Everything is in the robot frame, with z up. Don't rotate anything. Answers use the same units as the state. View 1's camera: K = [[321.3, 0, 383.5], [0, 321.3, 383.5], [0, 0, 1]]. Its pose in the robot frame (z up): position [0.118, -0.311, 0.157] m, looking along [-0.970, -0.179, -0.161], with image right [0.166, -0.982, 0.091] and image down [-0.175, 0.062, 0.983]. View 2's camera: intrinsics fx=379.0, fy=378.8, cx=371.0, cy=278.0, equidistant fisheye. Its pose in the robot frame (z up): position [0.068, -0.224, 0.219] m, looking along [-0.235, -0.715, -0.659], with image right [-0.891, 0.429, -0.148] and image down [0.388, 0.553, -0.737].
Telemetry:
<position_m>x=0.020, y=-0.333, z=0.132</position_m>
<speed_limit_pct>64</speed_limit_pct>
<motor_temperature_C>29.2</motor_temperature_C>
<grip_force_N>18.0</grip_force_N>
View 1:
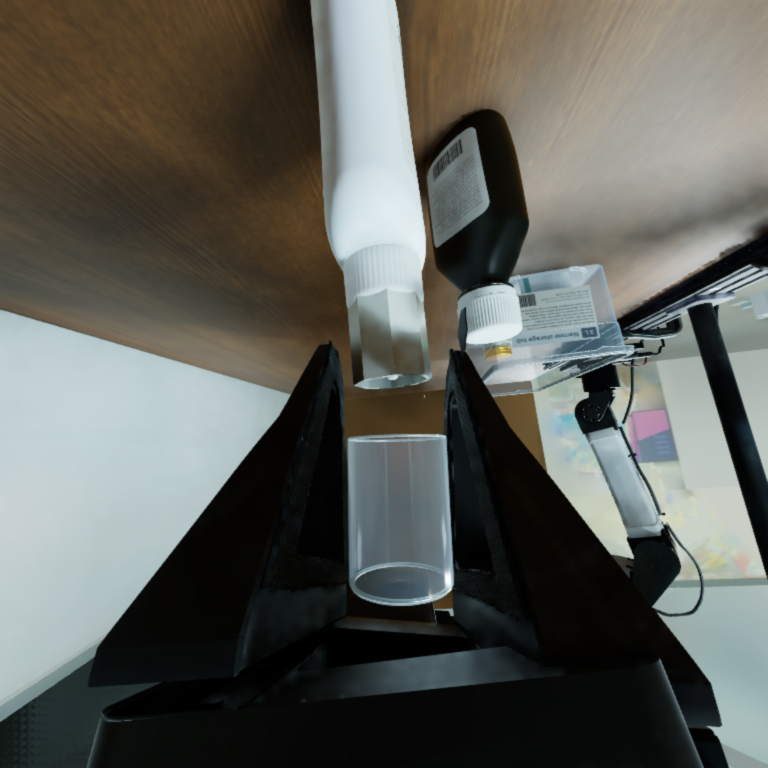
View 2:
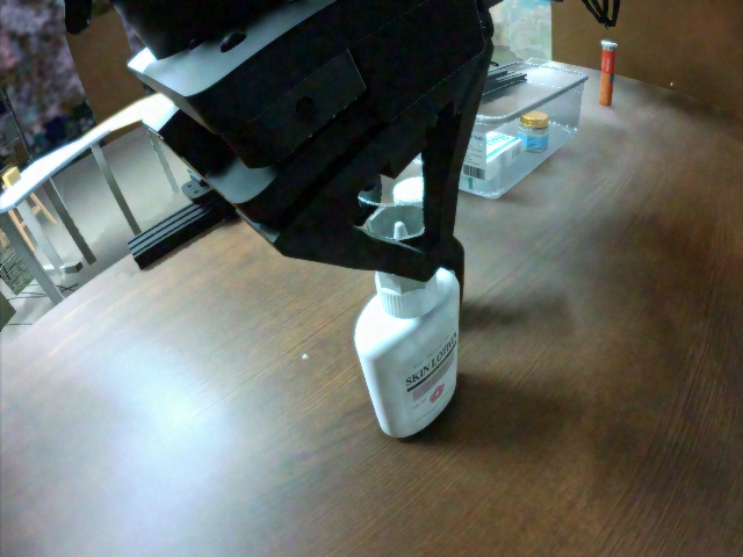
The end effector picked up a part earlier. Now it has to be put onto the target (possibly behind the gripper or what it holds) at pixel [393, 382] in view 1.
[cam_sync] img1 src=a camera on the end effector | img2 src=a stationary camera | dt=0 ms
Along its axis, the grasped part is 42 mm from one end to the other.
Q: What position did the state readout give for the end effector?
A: x=0.020, y=-0.333, z=0.132

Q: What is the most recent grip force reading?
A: 18.0 N
